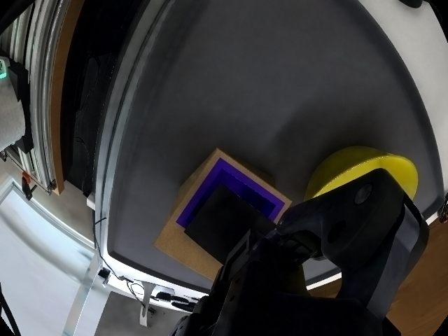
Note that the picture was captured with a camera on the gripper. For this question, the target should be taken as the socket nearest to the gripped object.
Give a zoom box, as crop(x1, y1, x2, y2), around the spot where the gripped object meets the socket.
crop(170, 130, 330, 290)
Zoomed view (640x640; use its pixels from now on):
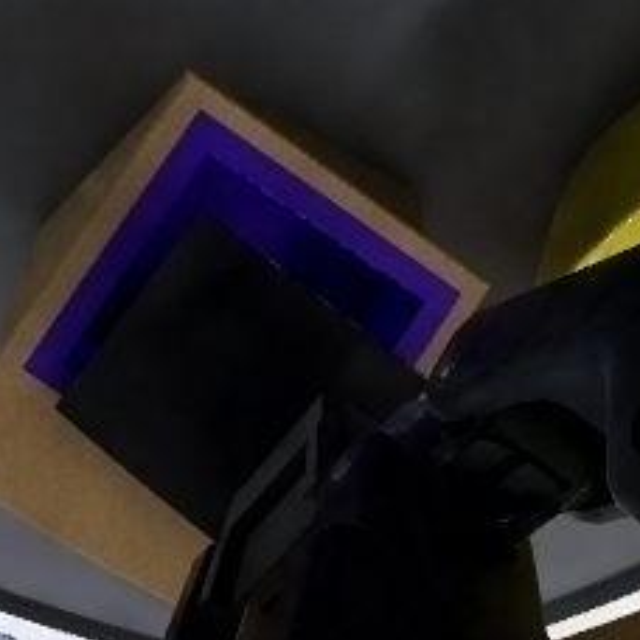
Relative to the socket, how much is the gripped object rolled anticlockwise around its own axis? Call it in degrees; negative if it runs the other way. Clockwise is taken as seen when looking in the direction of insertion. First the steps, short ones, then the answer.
Across its leading end, its midline runs from (126, 312) to (343, 474)
Matched to the socket, that would run from (124, 315) to (345, 471)
So it's rolled about 2° clockwise
=> -2
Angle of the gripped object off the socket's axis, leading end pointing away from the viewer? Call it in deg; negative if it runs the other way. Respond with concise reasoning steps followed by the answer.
Leading end at (235, 395)
50 mm back along its center line: (195, 478)
If it were straight, that would be at (261, 500)
The difference has a component of 36.0 px toward the viewer
At about 5.51 px/mm, that's 36.0 / 5.51 = 6.5 mm
Its back end leans asin(6.5 / 50) = 7° that way, so its leading end points away from the viewer
=> 7
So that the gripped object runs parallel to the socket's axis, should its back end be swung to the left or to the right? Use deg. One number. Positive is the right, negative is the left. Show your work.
Leading end at (235, 395)
50 mm back along its center line: (195, 478)
If it were straight, that would be at (261, 500)
The difference has a component of 56.3 px to the left
At about 6.37 px/mm, that's 56.3 / 6.37 = 8.8 mm
Its back end leans asin(8.8 / 50) = 10° that way, so its leading end points to the right
=> 10
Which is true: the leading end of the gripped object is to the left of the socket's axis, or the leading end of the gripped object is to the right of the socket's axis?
left
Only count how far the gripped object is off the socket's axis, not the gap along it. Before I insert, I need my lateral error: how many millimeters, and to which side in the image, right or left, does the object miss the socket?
6.6 mm, left
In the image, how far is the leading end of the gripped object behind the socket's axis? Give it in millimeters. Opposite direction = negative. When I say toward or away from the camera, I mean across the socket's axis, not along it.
9.2
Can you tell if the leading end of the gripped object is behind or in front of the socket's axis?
behind
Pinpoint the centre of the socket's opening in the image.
(247, 336)
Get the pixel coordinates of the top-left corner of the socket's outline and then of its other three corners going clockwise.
(209, 150), (427, 302), (281, 498), (61, 363)
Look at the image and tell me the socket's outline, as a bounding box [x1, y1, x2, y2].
[61, 150, 427, 498]
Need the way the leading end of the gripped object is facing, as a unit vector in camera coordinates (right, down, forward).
[0.15, 0.06, 0.99]
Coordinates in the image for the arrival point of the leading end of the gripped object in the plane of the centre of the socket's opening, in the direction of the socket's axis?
(231, 380)
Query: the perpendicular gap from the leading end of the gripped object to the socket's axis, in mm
11.4
